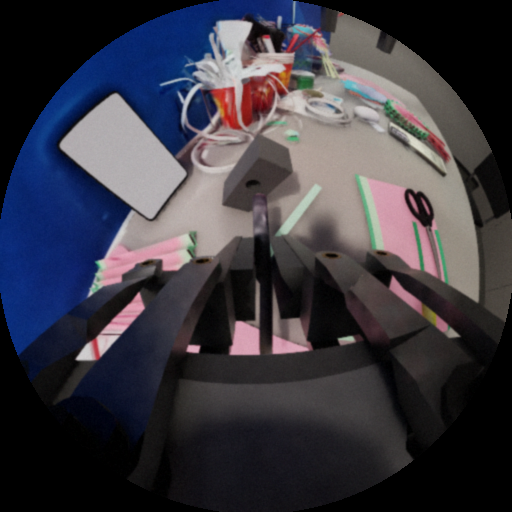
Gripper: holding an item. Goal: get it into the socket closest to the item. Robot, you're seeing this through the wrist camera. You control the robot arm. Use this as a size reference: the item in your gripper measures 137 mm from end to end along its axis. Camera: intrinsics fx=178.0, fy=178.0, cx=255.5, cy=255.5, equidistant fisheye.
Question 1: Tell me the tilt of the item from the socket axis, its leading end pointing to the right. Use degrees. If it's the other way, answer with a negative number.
-1
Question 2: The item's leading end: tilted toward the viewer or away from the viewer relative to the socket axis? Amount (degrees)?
away, 1°
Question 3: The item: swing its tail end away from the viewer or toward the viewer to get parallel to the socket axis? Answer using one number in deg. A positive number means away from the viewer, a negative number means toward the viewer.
1
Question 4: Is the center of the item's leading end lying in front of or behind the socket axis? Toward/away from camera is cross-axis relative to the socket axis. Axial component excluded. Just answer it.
in front
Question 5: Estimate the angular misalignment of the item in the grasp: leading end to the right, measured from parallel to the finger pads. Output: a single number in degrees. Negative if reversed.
0
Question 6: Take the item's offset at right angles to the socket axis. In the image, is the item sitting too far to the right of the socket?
Yes
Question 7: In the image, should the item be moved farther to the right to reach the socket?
No
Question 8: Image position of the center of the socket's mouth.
[253, 184]
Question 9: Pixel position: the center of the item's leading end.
[259, 196]
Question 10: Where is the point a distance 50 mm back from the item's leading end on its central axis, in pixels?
[262, 258]
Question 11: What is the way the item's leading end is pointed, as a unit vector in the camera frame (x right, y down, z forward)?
[-0.03, -0.95, 0.31]
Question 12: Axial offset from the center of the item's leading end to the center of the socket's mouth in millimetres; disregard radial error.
14 mm
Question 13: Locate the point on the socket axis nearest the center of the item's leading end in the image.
[253, 198]
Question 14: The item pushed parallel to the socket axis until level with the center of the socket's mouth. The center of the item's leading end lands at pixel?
[259, 182]
